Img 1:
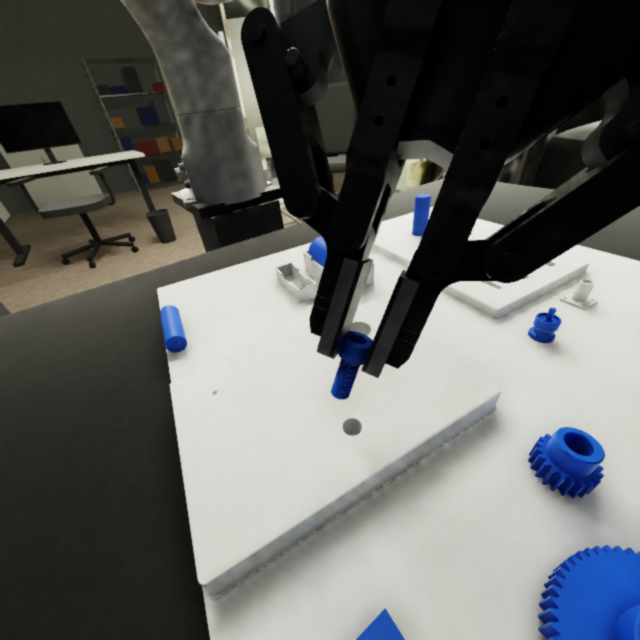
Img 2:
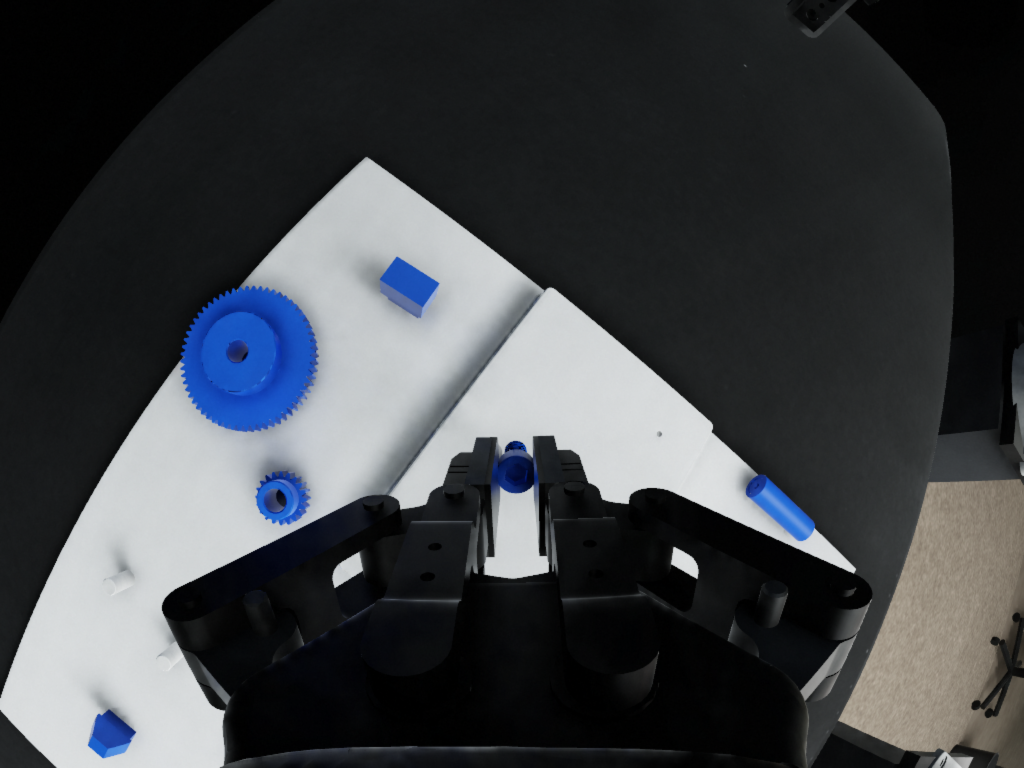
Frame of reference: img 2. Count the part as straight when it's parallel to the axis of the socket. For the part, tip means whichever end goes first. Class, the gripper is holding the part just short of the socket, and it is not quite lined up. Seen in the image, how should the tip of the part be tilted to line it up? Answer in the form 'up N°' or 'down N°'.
down 16°
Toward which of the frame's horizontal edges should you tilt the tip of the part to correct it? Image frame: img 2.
Toward the bottom edge
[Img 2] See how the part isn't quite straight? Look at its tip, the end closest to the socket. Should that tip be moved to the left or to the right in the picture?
Left
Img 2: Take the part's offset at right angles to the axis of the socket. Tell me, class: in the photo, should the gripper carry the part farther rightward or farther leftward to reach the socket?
It should carry it farther leftward.
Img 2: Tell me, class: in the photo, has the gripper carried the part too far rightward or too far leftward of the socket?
It has carried it too far rightward.
